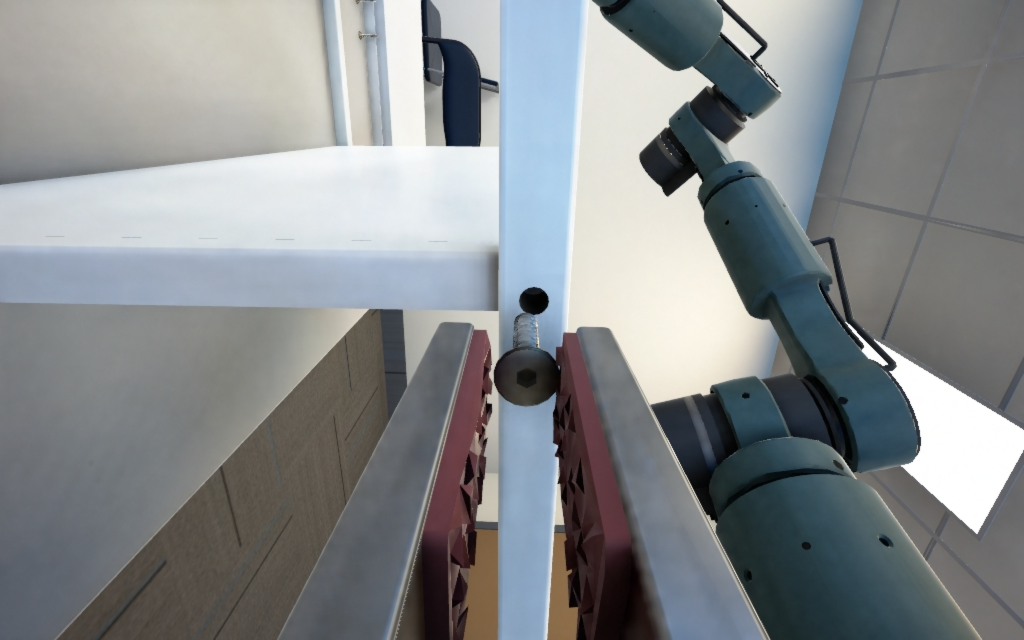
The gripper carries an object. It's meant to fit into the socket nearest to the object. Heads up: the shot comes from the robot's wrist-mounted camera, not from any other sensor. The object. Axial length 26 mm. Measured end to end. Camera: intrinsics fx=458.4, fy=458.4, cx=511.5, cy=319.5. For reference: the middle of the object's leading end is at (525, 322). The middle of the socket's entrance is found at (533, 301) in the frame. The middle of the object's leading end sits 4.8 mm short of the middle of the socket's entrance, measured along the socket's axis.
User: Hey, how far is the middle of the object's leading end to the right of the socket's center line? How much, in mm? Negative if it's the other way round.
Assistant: -2
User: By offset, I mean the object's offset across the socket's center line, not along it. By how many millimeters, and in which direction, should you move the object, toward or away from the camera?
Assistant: 3 mm toward the camera
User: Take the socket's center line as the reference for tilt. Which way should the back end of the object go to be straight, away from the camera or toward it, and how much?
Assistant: Away from the camera, 4 degrees.
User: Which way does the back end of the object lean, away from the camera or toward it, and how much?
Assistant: Toward the camera, 4 degrees.
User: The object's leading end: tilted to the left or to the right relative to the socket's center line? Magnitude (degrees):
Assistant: left, 1 deg
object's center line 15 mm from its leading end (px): (526, 350)
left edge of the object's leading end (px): (514, 322)
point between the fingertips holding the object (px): (523, 376)
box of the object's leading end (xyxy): [514, 311, 536, 333]
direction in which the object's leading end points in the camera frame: [0.02, -0.33, 0.94]
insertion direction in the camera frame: [0.03, -0.39, 0.92]
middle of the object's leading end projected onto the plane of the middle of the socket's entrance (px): (525, 313)
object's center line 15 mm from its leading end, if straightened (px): (525, 356)
